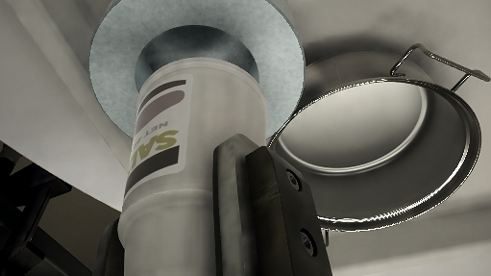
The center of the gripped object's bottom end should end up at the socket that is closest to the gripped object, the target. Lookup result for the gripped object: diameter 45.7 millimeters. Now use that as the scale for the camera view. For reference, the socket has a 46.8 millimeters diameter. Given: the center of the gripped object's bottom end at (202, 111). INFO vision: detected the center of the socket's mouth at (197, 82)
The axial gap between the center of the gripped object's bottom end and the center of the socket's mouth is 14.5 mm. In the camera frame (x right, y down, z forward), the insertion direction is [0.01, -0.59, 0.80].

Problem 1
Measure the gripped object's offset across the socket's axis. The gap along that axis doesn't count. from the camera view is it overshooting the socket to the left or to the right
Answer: to the right

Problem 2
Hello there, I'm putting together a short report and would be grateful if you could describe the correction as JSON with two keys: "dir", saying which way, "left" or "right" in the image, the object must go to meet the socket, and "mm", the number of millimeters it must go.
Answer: {"dir": "left", "mm": 3}

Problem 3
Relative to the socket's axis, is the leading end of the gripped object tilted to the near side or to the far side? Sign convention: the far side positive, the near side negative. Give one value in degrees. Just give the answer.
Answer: -2.1

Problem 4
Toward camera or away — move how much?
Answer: 3 mm toward the camera.

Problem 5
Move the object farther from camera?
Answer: No

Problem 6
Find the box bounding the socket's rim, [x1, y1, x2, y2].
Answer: [134, 25, 258, 129]

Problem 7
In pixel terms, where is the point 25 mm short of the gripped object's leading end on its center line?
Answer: (198, 164)

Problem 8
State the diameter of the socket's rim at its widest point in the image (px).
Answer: 125

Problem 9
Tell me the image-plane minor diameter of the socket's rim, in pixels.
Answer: 104

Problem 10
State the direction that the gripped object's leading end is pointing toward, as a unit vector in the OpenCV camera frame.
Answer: [0.02, -0.62, 0.78]

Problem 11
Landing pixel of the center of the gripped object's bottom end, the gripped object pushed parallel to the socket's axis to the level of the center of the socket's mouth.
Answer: (204, 88)

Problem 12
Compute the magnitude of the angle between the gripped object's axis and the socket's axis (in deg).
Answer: 2.1
